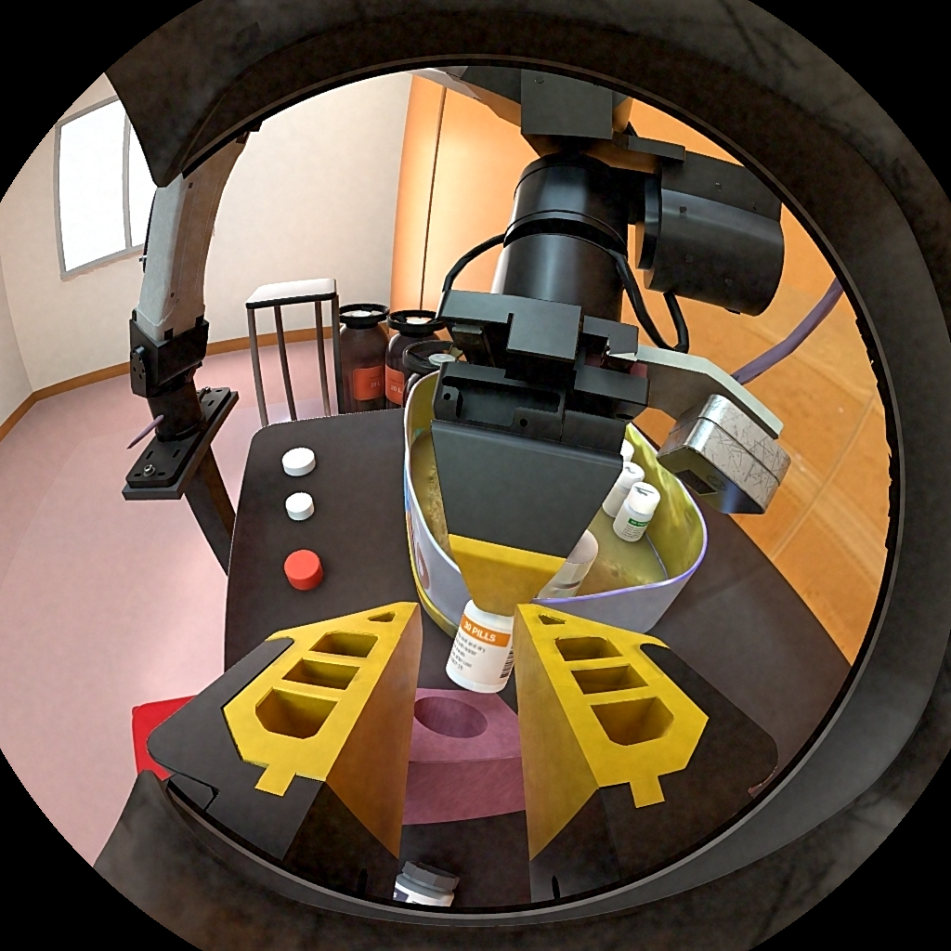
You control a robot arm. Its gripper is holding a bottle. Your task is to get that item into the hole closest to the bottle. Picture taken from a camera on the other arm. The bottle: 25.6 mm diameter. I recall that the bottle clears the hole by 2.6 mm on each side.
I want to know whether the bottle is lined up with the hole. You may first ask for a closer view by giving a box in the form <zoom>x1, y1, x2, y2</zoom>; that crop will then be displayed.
<zoom>360, 600, 560, 800</zoom>
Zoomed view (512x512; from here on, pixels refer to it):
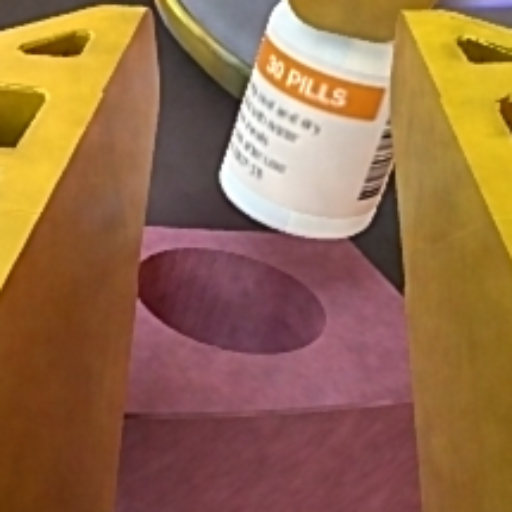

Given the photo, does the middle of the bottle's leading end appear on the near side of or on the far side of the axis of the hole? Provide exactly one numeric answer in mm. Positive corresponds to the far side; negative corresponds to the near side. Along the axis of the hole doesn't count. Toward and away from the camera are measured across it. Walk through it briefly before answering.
Leading end at [294, 199], hole at [230, 297]
Gap along the axis ≈ 15.4 mm
Pushed straight in, it lands at [270, 275]
Its miss has a component of 32.1 px to the far side
Scale that way ≈ 2.93 px/mm
Offset = 32.1 / 2.93 = 11.0 mm
=> +11.0

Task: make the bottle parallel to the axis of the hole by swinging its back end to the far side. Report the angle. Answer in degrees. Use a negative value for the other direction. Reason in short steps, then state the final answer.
Leading end at [294, 199]
20 mm back along its center line: [331, 94]
If it were straight, that would be at [327, 90]
The difference has a component of 2.2 px to the near side
At about 1.9 px/mm, that's 2.2 / 1.9 = 1.2 mm
Its back end leans asin(1.2 / 20) = 3° that way, so its leading end points to the far side
=> +3

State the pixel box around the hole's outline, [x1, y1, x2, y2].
[133, 247, 326, 354]

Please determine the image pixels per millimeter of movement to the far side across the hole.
3.1

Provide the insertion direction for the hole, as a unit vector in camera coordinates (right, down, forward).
[-0.26, 0.96, -0.09]
